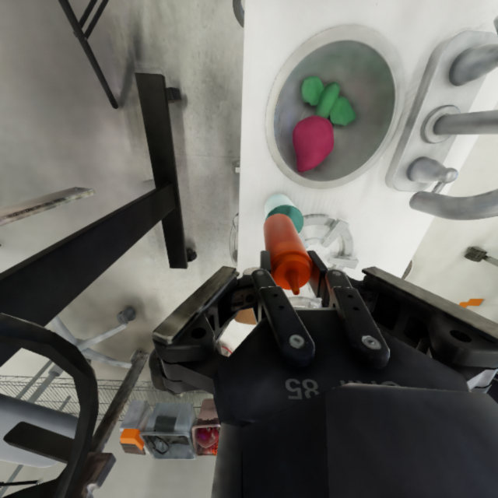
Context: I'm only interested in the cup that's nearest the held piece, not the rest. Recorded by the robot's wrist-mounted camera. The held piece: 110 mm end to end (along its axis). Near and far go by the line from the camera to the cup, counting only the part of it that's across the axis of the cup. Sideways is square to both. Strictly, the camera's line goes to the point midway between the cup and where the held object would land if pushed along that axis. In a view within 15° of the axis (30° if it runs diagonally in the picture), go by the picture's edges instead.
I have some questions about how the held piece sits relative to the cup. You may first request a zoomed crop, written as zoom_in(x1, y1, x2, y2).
zoom_in(210, 170, 360, 320)
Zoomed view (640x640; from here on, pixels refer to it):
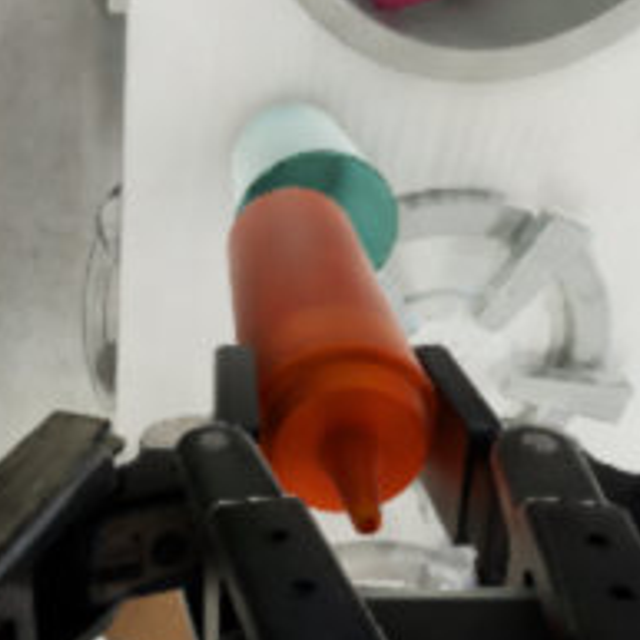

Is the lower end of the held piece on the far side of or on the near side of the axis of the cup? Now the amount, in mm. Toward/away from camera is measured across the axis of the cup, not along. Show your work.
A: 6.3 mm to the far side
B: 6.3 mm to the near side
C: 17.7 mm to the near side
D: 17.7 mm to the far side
Leading end at (289, 246), cup at (315, 231)
Gap along the axis ≈ 17.9 mm
Pushed straight in, it lands at (282, 221)
Its miss has a component of 20.2 px to the near side
Scale that way ≈ 3.23 px/mm
Offset = 20.2 / 3.23 = 6.3 mm
So: B

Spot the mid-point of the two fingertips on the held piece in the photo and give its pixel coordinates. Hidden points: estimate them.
(326, 388)

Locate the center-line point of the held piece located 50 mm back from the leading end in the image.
(315, 338)

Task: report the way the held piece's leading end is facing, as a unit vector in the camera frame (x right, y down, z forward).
[0.02, -0.49, 0.87]

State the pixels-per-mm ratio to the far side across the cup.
3.2

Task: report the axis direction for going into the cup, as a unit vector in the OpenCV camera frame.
[0.01, -0.49, 0.87]
